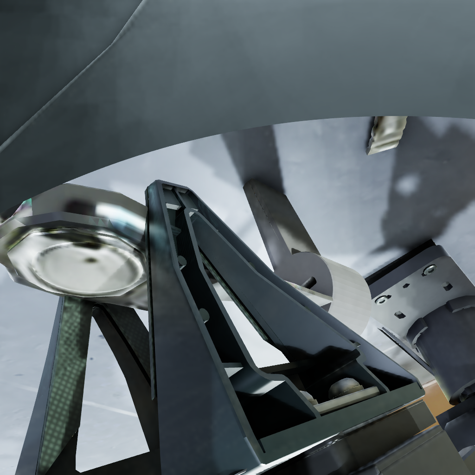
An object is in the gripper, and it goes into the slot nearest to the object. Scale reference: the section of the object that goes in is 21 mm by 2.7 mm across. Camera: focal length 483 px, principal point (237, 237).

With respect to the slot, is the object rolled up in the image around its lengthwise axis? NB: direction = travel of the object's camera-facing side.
No
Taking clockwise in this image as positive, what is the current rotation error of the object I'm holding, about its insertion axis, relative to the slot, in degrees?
+15.8°
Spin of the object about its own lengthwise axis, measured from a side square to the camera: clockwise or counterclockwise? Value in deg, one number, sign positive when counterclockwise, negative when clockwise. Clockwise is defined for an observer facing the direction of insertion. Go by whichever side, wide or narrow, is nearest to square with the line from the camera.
33.8
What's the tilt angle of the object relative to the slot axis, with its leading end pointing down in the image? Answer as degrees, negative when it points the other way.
0.8
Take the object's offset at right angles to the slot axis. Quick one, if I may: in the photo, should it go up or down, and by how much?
Up, 3.1 mm
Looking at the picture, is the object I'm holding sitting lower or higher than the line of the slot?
lower
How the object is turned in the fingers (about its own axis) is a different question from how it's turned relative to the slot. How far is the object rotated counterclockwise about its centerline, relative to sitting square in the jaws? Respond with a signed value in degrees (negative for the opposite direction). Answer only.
-11.8
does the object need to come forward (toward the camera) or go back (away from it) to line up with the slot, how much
back, 11.2 mm
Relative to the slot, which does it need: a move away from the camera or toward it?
away
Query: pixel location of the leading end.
(312, 307)
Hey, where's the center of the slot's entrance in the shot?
(296, 294)
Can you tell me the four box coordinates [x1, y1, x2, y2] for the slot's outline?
[277, 274, 317, 314]
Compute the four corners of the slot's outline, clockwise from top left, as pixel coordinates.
(277, 306), (313, 274), (317, 282), (280, 314)
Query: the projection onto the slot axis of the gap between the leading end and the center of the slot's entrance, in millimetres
0.8
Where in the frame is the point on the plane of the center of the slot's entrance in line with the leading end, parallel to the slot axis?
(314, 308)
